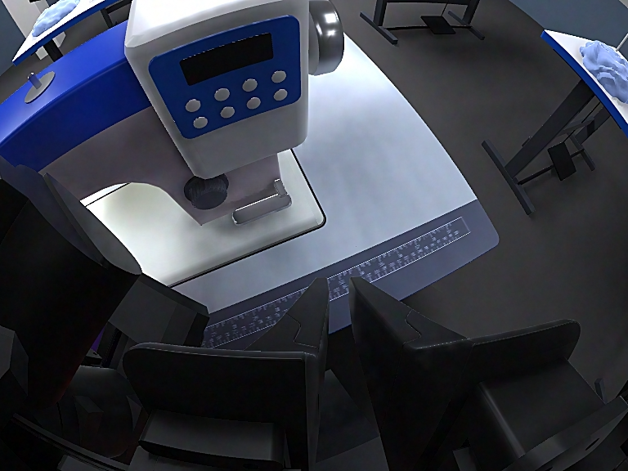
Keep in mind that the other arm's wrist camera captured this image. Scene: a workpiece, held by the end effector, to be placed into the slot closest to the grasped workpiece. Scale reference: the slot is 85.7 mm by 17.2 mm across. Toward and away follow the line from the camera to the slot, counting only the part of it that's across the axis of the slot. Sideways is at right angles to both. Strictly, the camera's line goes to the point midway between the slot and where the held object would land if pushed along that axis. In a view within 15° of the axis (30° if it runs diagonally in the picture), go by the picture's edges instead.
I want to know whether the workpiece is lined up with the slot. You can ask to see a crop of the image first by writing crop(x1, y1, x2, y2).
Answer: crop(30, 270, 180, 420)
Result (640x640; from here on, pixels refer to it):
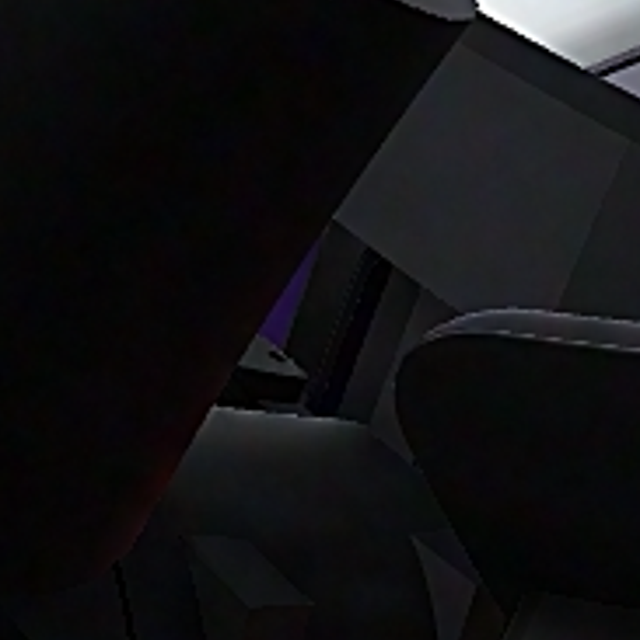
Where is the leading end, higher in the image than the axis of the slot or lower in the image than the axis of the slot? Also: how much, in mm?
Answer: 7.2 mm higher
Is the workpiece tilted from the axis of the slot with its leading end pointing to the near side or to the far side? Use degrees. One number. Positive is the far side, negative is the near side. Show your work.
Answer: If it were straight, the workpiece would be seen about 57° from end-on
It's seen about 61° from end-on
Its back end leans 61 - 57 = 4° to the far side, so its leading end points to the near side
Final answer: -4
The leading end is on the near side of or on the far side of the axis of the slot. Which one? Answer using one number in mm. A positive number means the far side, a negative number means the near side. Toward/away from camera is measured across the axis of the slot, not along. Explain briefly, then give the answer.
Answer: Leading end at (328, 365), slot at (297, 379)
Gap along the axis ≈ 2.7 mm
Pushed straight in, it lands at (320, 359)
Its miss has a component of 7.4 px to the far side
Scale that way ≈ 2.44 px/mm
Offset = 7.4 / 2.44 = 3.0 mm
Final answer: +3.0
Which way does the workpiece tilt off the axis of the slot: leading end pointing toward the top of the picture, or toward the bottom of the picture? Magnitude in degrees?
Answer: 2° down
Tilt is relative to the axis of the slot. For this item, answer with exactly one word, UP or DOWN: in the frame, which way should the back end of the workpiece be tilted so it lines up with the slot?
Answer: DOWN
